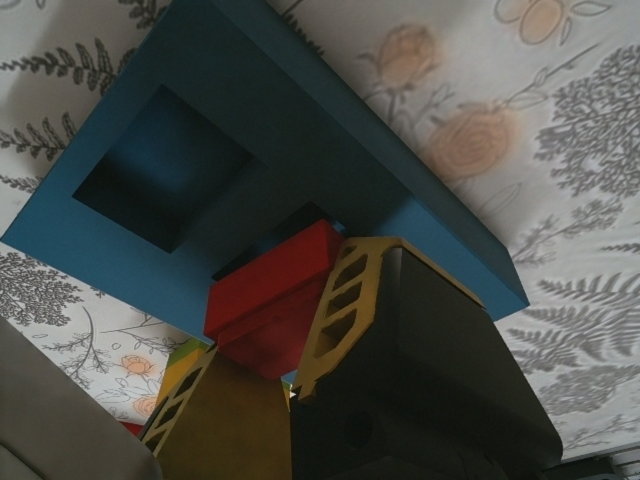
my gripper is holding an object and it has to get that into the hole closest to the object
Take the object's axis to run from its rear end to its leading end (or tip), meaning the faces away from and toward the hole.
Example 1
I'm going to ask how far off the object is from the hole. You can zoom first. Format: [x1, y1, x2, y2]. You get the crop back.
[120, 120, 430, 430]
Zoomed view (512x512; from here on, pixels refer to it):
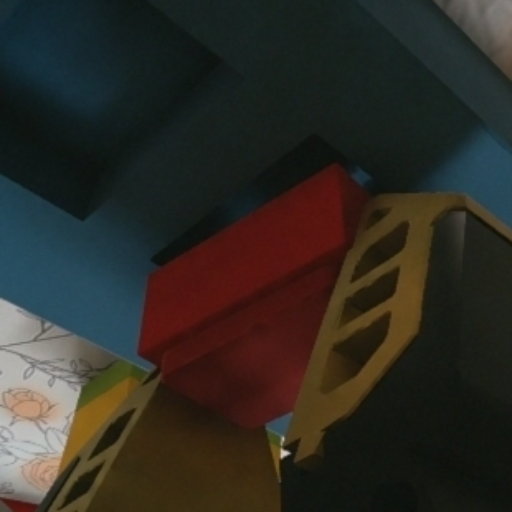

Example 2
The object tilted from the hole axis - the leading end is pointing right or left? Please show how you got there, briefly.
Leading end at [288, 262]
20 mm back along its center line: [290, 346]
If it were straight, that would be at [282, 345]
The difference has a component of 8.3 px right
At about 5.46 px/mm, that's 8.3 / 5.46 = 1.5 mm
Its rear end leans asin(1.5 / 20) = 4° that way, so its leading end points left
So: left

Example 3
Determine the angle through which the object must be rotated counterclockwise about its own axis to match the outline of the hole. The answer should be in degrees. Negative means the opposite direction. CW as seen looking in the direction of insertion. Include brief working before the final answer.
Across its leading end, its midline runs from [201, 310] to [385, 209]
Matched to the hole, that would run from [212, 316] to [375, 200]
So it's rolled about 8° clockwise
So: 8

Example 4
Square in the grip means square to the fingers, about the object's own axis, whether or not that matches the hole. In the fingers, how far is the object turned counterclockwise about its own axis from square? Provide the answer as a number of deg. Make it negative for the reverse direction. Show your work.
Across its leading end, its midline runs from [201, 310] to [385, 209]
Square in the fingers, that would run from [213, 317] to [374, 200]
So it's rolled about 8° clockwise
So: -8

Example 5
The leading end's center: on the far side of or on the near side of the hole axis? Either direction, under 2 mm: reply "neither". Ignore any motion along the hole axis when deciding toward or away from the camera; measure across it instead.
neither

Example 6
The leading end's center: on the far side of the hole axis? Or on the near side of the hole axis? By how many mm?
0.3 mm to the near side

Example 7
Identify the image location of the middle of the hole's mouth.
[287, 243]

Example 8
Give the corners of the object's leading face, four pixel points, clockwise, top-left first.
[147, 275], [336, 161], [428, 250], [250, 342]

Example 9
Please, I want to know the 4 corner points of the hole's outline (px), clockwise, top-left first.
[148, 260], [314, 132], [434, 226], [267, 329]

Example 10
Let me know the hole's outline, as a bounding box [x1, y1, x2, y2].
[148, 132, 434, 329]

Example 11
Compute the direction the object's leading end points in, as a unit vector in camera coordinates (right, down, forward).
[-0.07, -0.70, 0.71]

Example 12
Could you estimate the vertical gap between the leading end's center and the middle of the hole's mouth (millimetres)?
5.4

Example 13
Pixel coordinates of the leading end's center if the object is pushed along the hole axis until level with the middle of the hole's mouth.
[289, 243]
